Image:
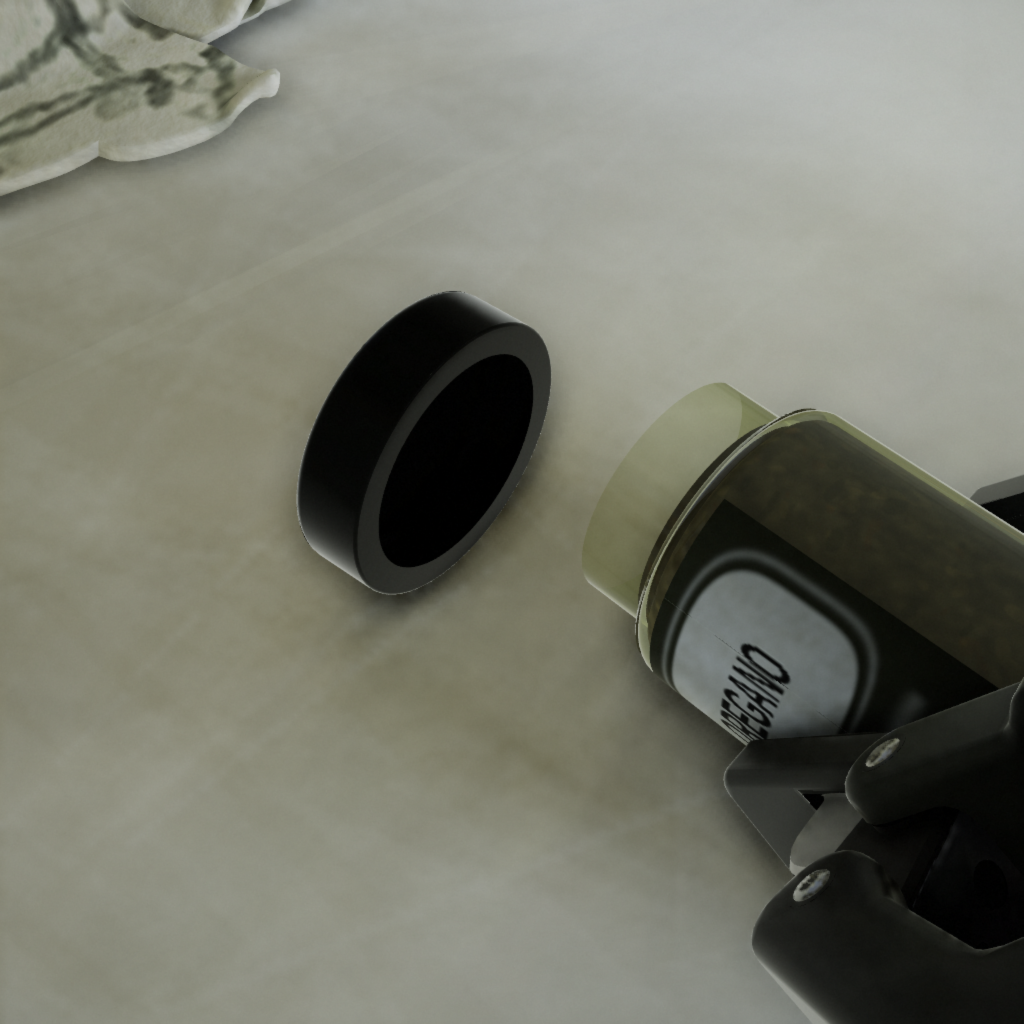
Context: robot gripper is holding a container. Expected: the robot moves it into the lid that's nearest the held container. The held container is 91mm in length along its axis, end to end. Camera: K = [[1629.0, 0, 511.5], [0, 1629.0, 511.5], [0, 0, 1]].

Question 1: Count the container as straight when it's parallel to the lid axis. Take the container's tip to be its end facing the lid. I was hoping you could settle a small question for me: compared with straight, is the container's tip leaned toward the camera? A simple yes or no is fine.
No
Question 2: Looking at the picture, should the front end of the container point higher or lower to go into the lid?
lower
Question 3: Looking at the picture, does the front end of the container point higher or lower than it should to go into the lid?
higher
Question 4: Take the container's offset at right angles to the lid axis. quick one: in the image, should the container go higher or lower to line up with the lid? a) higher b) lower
b
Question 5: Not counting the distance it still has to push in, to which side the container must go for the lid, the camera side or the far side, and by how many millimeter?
To the camera side, 6.8 mm.
